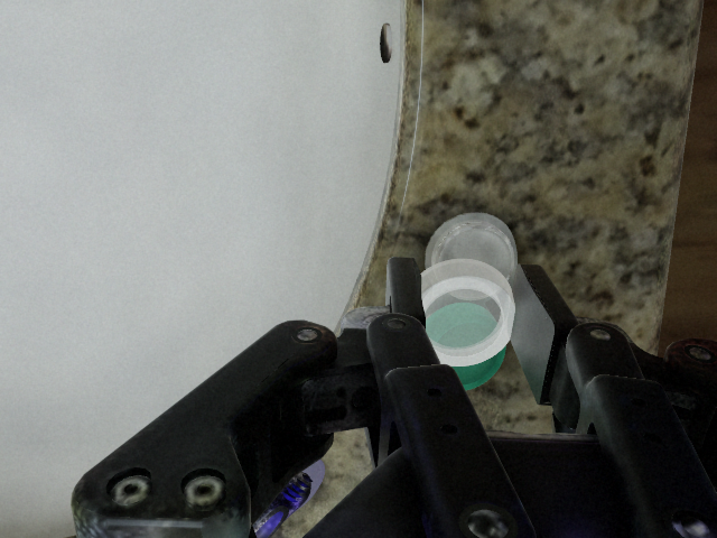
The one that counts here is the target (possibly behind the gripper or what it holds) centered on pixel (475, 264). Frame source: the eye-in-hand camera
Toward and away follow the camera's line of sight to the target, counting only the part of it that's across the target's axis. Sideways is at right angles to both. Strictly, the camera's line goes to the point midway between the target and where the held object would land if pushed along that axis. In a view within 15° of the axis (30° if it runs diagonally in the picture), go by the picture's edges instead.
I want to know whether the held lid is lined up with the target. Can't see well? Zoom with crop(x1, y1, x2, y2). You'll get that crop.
crop(340, 80, 600, 340)
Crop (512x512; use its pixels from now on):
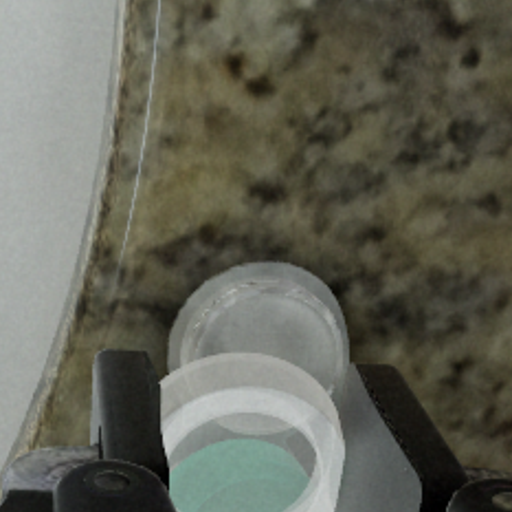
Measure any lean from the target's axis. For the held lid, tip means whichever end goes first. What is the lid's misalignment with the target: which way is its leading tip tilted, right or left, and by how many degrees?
Right, 7 degrees
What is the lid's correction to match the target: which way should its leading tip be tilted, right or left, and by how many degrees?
Left, 7 degrees
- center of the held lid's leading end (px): [232, 448]
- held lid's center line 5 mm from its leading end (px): [237, 466]
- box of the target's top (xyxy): [187, 287, 344, 436]
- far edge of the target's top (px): [302, 424]
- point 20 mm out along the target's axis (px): [299, 411]
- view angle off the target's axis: 27°
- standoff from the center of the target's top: 28.7 mm
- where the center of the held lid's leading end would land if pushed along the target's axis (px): [193, 373]
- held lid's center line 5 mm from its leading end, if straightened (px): [240, 463]
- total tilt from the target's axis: 7°
